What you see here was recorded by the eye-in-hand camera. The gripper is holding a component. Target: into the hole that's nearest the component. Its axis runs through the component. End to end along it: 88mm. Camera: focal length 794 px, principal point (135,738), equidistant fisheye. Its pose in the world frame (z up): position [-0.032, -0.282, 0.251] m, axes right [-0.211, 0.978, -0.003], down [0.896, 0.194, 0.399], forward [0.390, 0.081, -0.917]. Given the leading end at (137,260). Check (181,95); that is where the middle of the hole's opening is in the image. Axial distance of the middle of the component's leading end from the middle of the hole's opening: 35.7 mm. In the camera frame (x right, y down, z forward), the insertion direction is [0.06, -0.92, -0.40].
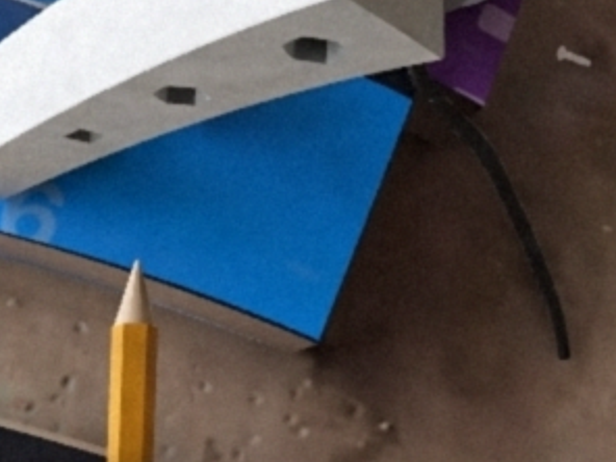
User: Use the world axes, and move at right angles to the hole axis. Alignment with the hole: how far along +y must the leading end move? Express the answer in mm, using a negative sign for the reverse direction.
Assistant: 5.8

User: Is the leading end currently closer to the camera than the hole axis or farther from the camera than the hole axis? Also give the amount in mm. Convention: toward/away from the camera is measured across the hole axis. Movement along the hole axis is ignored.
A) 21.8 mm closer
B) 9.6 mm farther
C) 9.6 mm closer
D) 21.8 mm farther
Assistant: C

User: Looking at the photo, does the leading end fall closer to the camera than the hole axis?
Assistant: yes

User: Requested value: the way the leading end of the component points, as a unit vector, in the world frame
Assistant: [-0.98, -0.18, -0.09]

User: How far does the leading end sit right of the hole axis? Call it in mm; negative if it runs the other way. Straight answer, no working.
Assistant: -5.8

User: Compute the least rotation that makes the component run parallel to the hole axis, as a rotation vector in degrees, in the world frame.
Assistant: [-1, 5, -1]

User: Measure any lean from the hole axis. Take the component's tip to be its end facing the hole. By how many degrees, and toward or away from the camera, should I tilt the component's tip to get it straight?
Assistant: 5 degrees, toward the camera.

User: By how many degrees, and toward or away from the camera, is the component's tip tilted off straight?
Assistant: 5 degrees, away from the camera.

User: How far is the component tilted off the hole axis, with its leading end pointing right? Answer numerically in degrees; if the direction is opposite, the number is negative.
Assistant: -1

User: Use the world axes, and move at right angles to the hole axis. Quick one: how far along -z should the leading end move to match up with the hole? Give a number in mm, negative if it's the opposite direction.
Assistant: 9.5

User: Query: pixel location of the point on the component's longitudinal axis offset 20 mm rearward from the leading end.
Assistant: (133,373)

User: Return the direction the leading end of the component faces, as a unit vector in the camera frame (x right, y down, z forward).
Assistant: [0.03, -0.95, -0.32]

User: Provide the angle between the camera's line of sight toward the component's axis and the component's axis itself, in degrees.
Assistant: 74

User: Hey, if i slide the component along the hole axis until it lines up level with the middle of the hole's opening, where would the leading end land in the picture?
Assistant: (149,74)

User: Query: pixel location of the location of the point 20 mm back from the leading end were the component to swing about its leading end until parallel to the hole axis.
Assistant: (131,373)
